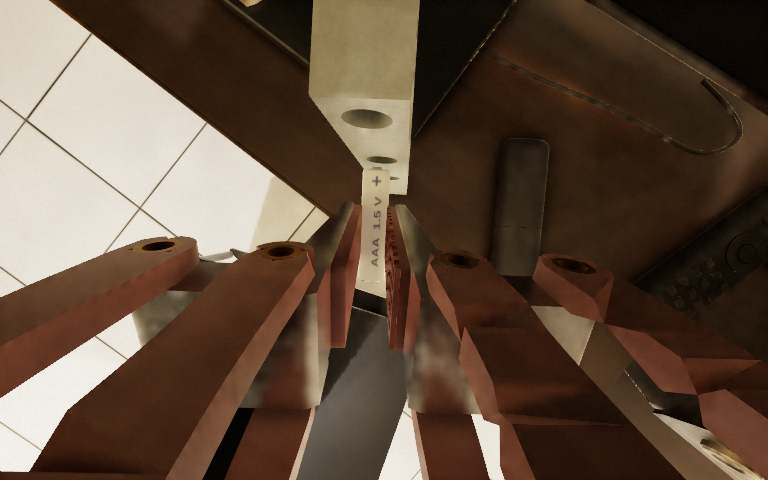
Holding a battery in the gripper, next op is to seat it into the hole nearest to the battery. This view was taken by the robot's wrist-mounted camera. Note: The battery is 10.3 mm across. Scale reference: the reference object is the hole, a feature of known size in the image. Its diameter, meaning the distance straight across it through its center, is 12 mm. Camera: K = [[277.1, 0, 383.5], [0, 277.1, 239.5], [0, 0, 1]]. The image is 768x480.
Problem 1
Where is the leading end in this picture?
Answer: (376, 166)
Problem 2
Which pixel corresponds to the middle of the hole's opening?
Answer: (381, 160)
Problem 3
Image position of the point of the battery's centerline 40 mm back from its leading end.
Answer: (371, 268)
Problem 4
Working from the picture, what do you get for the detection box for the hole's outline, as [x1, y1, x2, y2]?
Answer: [365, 156, 397, 163]
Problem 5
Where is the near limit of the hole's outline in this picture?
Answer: (382, 156)
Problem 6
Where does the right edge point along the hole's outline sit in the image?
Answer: (397, 161)
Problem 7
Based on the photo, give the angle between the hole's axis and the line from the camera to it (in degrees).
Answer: 77.6°
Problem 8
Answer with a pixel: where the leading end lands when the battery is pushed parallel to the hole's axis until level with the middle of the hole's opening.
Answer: (377, 158)
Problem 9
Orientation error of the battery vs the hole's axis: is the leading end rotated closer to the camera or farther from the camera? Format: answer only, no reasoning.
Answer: Closer
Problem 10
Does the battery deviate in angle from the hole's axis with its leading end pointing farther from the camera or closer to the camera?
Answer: Closer
